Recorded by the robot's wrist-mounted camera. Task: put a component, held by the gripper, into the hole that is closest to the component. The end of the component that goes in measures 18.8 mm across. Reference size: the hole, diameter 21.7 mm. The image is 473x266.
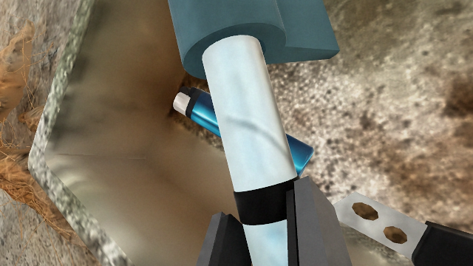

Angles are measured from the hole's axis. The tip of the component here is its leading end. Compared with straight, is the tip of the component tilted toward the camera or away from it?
The tip is tilted 1.9° toward the camera.

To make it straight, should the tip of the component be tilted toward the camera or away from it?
The tip should be tilted 1.9° away from the camera.

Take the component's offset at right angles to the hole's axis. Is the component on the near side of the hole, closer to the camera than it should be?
Yes

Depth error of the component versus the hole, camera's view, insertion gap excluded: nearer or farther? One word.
nearer

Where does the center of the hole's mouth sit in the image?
[235, 56]

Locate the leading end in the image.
[230, 51]

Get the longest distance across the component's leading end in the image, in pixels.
60 px

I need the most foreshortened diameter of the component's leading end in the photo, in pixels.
28 px

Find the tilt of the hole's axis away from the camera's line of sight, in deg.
63.5°

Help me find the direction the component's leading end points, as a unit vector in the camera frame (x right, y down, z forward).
[-0.25, -0.96, 0.12]

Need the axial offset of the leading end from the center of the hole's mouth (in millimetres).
0.9 mm

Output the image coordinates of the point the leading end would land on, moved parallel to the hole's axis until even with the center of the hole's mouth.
[230, 49]

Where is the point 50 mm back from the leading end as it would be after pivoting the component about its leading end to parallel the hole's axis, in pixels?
[272, 210]

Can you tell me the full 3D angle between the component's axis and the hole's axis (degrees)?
1.9°
